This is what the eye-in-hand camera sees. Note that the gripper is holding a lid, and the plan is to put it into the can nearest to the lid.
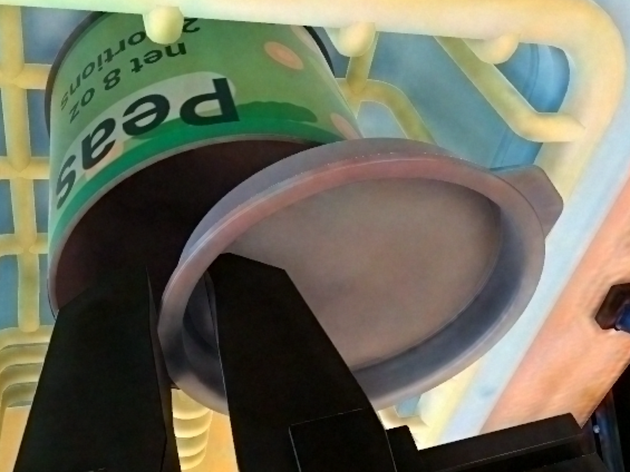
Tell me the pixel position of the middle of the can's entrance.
(238,280)

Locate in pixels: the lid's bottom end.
(343,270)

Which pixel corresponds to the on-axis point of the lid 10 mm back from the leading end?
(359,313)

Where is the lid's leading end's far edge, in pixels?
(364,360)

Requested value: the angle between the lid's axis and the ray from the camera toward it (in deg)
50°

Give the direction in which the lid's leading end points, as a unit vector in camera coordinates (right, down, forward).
[-0.25, -0.68, 0.69]

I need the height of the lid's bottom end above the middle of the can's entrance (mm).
5.2 mm

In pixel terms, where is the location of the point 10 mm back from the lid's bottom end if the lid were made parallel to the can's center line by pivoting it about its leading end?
(360,312)

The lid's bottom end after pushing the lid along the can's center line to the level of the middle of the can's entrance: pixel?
(336,250)

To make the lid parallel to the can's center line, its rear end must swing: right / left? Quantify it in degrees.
right, 1°

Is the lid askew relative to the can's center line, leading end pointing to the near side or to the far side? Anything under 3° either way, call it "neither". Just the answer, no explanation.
neither
